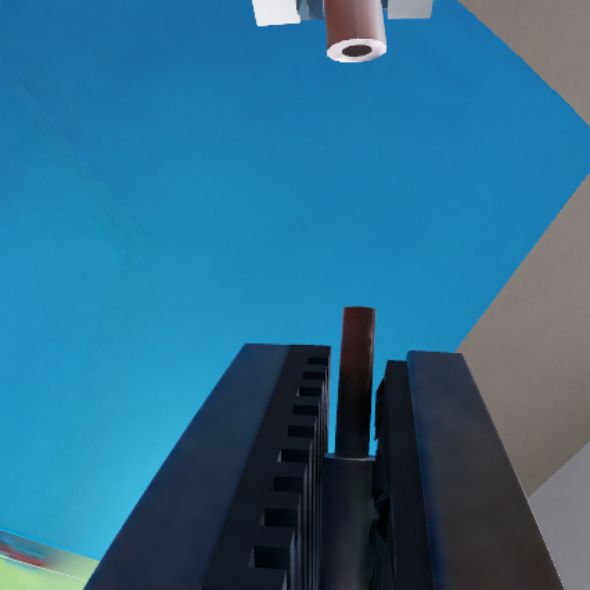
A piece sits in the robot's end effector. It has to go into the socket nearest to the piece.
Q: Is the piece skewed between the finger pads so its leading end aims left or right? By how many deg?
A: 0°

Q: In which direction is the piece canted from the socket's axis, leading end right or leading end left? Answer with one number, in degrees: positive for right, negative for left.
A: 6

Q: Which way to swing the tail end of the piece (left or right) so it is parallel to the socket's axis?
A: Right

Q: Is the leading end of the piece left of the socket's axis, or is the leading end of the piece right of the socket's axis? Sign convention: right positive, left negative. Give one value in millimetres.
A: -0.8

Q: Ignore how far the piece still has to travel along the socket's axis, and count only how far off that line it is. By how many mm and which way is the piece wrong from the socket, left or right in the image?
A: 0.8 mm left

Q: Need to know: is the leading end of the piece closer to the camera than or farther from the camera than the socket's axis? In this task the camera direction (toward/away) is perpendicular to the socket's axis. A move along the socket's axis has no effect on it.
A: Closer

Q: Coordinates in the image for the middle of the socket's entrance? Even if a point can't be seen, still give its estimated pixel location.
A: (356, 49)

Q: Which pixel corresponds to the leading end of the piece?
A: (359, 305)

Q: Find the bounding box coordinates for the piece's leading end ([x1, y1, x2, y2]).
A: [343, 303, 376, 307]

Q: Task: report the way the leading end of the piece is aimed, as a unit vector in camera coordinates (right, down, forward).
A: [0.06, -1.00, -0.07]

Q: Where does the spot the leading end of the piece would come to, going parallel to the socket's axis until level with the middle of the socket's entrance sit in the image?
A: (348, 41)

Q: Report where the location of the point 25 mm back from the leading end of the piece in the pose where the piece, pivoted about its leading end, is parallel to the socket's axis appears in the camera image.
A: (371, 556)
